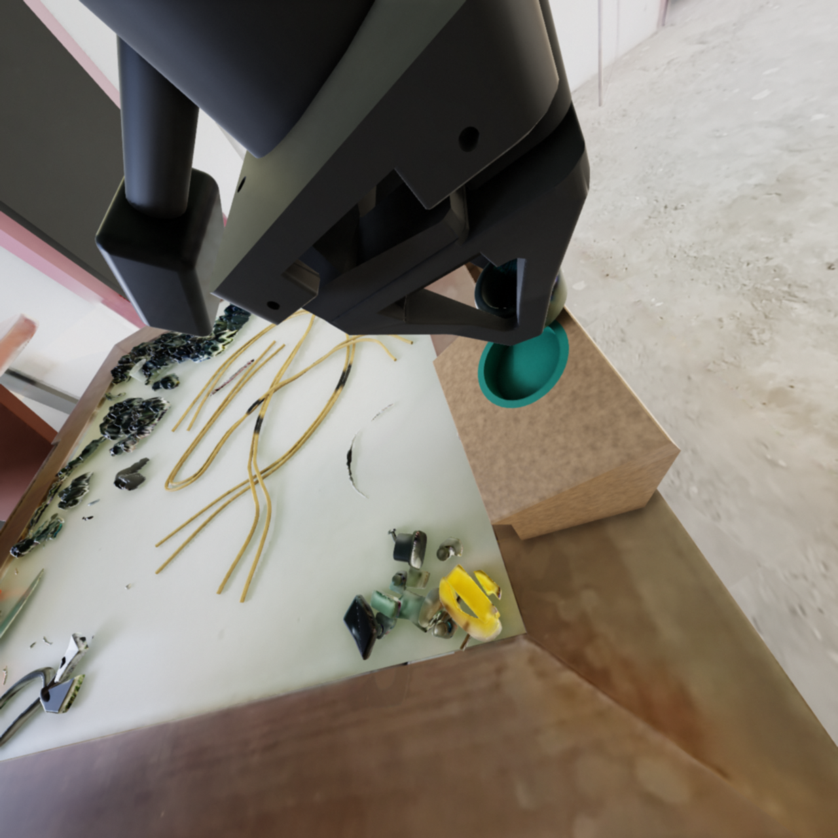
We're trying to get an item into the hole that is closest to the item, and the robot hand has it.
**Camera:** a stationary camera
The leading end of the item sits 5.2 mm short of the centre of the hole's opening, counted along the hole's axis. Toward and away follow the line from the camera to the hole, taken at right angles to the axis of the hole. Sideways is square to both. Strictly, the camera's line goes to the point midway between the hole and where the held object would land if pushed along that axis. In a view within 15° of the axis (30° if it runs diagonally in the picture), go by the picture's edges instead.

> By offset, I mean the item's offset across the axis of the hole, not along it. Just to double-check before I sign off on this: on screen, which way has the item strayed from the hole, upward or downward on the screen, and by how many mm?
Upward, 20.0 mm

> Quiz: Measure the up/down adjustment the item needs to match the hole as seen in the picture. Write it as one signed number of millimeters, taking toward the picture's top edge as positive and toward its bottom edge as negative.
-20.0 mm

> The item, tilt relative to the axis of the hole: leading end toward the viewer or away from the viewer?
Away

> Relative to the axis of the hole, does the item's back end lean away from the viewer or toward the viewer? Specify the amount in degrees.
5.6 degrees toward

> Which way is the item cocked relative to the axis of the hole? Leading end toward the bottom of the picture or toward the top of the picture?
Down

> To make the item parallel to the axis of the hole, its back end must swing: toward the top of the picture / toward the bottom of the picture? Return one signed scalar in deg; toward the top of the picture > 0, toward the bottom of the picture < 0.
-8.9
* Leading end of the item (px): (524, 303)
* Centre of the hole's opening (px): (518, 360)
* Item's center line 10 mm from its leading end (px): (517, 290)
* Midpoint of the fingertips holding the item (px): (520, 302)
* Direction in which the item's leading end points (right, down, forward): [0.59, 0.26, 0.77]
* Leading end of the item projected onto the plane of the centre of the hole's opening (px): (530, 308)
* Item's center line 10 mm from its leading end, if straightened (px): (513, 292)
